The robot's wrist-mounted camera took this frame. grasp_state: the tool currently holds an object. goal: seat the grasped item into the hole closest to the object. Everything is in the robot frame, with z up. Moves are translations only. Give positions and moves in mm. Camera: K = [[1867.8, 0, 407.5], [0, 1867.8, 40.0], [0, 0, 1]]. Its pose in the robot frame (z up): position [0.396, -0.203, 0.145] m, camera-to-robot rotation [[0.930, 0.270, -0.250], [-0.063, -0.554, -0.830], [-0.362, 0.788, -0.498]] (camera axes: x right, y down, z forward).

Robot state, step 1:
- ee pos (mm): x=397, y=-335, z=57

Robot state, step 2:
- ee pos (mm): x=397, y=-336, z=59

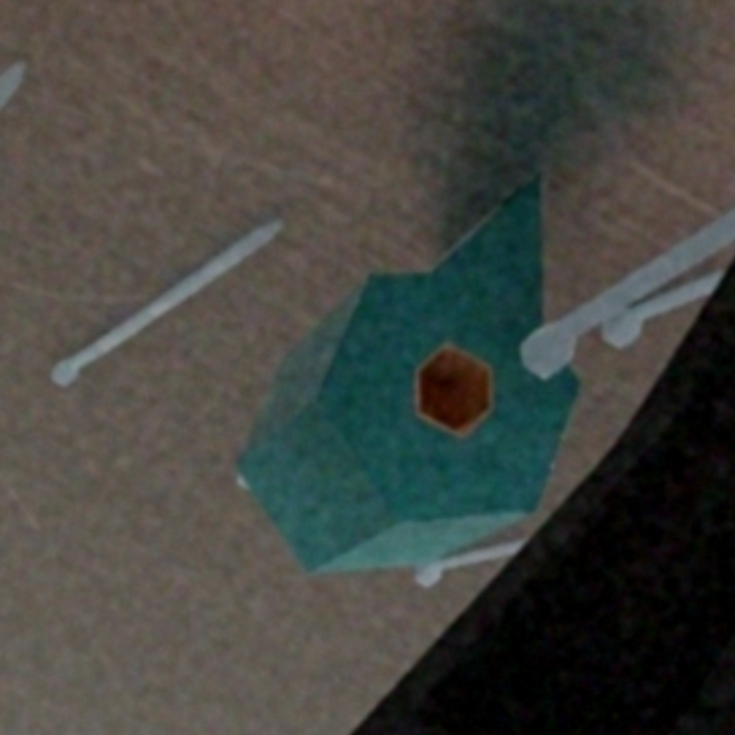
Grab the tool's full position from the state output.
x=397, y=-336, z=59
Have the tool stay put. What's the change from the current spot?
x=0, y=0, z=0
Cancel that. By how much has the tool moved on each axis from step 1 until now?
x=0, y=-1, z=2
